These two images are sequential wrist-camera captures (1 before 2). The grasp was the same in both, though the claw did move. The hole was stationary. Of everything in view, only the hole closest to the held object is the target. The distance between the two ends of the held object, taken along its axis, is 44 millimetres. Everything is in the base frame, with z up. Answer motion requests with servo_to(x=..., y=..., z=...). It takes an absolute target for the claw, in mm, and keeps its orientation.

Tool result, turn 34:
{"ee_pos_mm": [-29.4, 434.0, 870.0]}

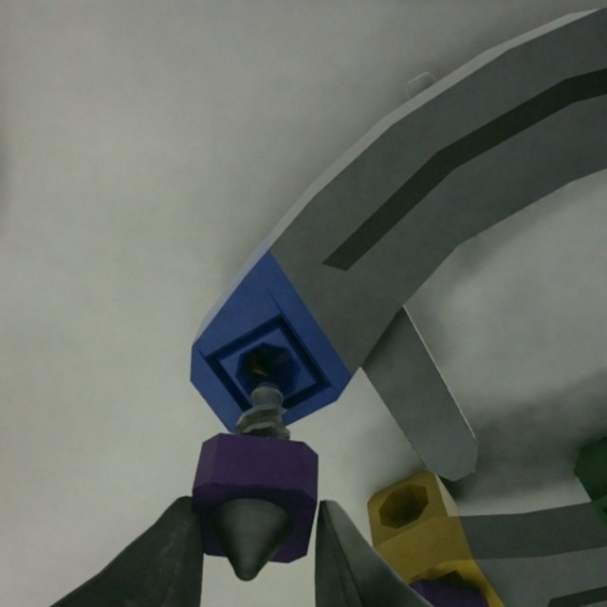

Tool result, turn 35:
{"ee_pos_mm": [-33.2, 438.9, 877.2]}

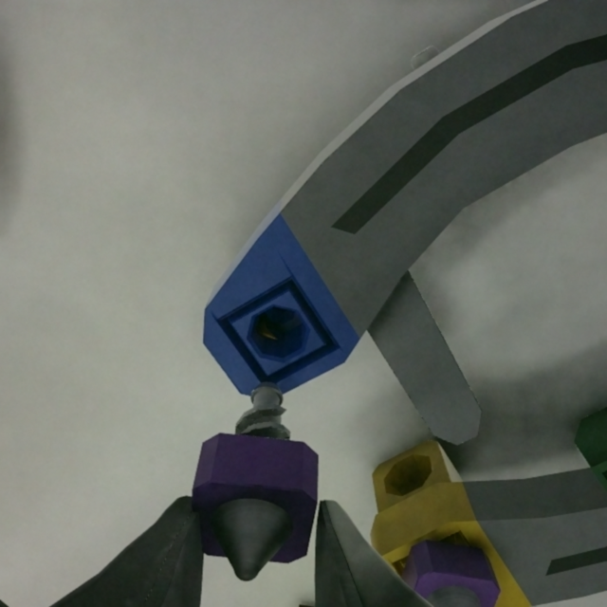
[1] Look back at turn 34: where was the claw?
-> [-29.4, 434.0, 870.0]
